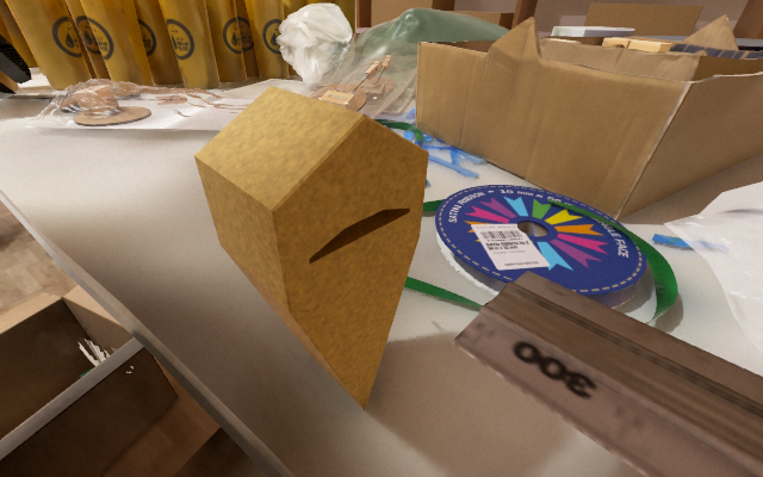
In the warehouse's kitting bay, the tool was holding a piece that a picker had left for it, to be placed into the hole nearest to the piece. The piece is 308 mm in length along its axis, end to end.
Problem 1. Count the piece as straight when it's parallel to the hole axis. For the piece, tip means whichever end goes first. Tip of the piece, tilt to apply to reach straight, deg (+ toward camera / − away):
2.6°
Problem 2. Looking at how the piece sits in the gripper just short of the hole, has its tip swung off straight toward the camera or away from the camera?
Its tip has swung 2.6° away from the camera.
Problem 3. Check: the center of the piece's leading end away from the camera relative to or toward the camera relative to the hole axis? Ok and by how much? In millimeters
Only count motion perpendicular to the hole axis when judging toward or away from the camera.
Away, 12.5 mm
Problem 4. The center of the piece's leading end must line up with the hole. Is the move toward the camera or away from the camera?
Toward
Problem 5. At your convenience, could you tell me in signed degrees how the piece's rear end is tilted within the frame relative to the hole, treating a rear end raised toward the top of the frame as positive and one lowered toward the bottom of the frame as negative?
+1.7°
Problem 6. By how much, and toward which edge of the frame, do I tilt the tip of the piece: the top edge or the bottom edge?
1.7° toward the top edge
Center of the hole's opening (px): [365, 226]
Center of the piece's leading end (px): [495, 298]
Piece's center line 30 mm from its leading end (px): [656, 385]
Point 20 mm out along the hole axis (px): [430, 264]
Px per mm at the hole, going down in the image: 4.1
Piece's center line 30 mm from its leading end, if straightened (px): [652, 389]
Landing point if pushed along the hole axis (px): [391, 238]
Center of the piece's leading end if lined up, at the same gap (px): [478, 293]
